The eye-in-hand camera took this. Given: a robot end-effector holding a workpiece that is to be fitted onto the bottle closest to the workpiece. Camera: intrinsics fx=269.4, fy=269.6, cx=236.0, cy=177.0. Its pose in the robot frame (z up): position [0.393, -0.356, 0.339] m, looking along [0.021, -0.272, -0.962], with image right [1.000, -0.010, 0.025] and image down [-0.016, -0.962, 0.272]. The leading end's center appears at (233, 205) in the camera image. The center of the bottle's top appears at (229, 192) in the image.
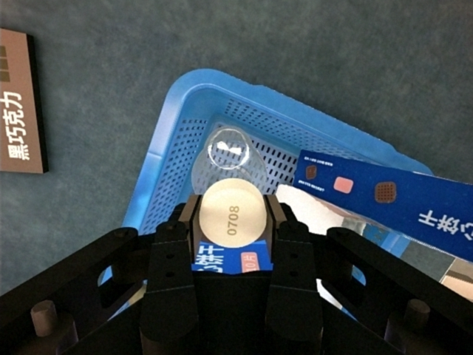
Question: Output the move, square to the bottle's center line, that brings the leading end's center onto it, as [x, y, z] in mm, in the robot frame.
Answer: [-1.8, 0.4, 0.0]
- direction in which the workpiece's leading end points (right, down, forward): [-0.01, -0.39, 0.92]

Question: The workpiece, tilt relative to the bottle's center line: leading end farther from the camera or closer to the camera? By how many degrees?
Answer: closer, 7 deg

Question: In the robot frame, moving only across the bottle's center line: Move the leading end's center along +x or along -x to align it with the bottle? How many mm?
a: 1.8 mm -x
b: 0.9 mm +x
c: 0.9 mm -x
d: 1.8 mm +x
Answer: a

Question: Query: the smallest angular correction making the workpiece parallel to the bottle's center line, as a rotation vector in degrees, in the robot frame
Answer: [-7, 1, 0]
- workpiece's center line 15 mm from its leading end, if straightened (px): (233, 216)
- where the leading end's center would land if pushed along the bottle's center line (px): (232, 193)
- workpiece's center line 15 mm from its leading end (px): (233, 219)
